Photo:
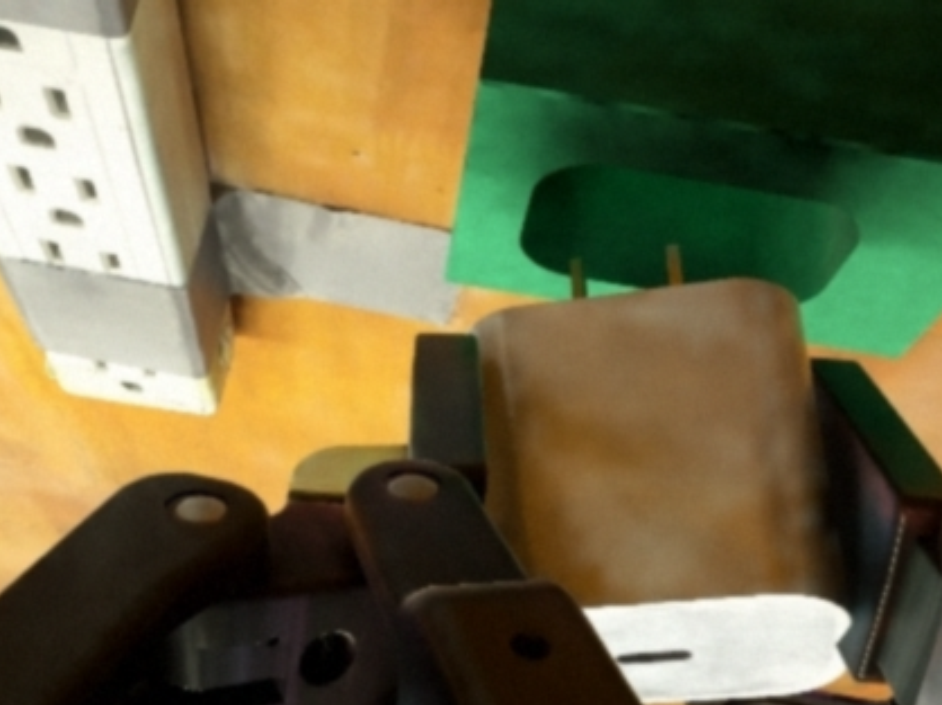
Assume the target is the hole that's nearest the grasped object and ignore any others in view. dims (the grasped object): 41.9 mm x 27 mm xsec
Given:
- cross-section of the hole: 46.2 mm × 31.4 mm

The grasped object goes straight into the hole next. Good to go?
No. Swing the grasped object's rear end 8 deg to the left and 11 deg away from the viewer, pivoting on its leading end. Twist it 18 deg clockwise, as seen from its rear end. Move the grasped object 7.6 mm to the right and 11.8 mm away from the viewer. Then guide it straight in.
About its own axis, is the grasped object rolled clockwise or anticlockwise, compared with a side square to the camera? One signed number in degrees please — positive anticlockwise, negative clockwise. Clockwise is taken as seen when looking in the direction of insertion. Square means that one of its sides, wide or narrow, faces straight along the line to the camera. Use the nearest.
3
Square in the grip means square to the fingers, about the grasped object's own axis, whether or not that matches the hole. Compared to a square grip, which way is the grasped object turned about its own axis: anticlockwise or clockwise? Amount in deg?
17 deg anticlockwise
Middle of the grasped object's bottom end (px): (625, 260)
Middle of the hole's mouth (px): (682, 241)
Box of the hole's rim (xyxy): [520, 165, 860, 307]
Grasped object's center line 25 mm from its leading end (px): (636, 413)
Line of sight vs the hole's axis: 59 deg
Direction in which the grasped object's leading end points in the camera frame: [0.03, -0.84, 0.55]
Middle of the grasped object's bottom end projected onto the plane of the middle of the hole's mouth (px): (633, 193)
